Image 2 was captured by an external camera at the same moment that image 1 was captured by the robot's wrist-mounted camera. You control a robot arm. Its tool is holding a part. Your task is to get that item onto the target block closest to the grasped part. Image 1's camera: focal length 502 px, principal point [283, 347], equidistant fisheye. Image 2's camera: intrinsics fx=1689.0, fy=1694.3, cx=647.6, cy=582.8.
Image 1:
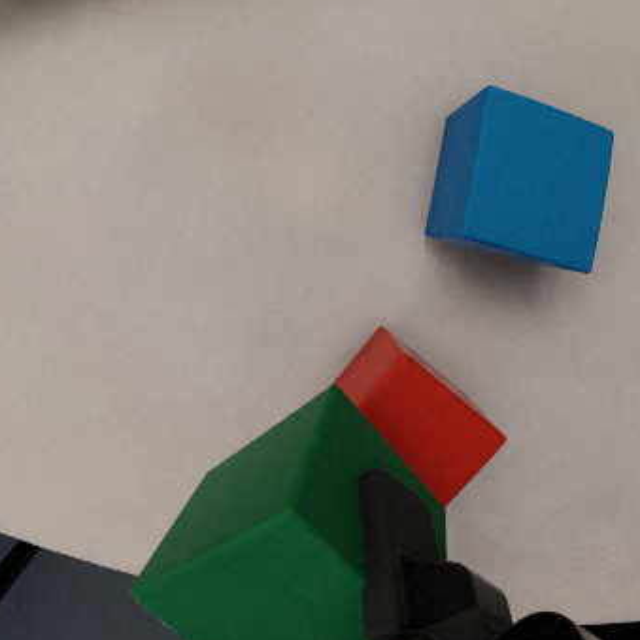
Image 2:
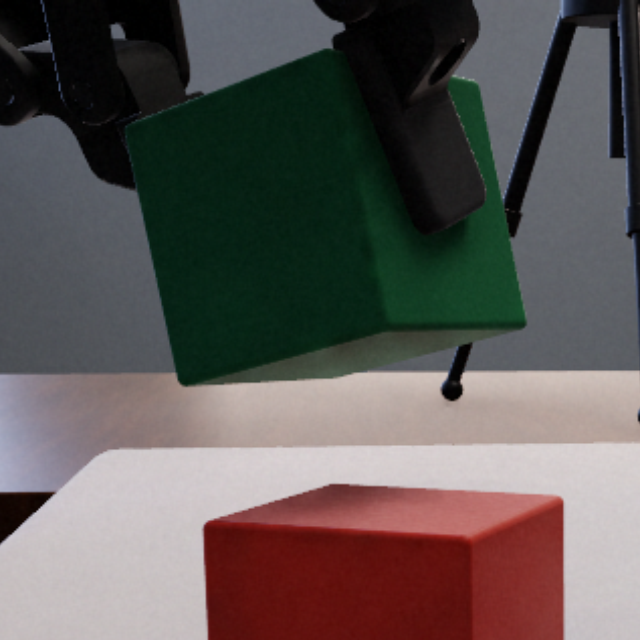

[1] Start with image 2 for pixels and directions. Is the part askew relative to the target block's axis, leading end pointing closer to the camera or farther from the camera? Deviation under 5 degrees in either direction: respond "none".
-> closer

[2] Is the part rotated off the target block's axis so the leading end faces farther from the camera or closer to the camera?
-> closer

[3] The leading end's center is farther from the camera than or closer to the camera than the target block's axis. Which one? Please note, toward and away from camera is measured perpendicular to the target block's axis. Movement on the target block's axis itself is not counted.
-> farther

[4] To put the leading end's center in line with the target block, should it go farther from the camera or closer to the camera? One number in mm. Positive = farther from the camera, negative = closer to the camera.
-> -29.1

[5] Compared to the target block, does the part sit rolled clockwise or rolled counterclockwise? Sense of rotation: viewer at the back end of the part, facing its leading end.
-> clockwise

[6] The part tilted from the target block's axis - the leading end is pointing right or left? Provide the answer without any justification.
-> right

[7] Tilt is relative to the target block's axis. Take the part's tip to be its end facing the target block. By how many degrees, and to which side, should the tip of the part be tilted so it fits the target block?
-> 10° to the left
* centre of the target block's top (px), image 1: [410, 455]
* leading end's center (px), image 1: [323, 492]
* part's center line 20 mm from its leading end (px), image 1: [308, 540]
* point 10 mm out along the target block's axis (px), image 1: [416, 469]
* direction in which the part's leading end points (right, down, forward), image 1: [0.24, -0.35, 0.90]
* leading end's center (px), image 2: [358, 357]
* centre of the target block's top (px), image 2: [392, 506]
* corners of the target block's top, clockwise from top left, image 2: [198, 520], [330, 481], [567, 494], [469, 537]
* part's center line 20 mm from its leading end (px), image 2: [337, 255]
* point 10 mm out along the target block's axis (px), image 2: [391, 451]
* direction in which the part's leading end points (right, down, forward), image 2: [0.20, 0.98, 0.05]
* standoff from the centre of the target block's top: 24.7 mm
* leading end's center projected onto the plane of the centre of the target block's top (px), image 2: [361, 484]
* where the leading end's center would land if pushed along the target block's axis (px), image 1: [320, 454]

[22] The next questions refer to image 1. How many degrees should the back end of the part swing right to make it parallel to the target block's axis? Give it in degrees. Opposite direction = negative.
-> 14

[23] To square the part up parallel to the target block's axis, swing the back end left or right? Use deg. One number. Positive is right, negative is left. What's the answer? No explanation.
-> 14

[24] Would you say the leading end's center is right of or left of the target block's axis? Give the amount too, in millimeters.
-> 28.2 mm left
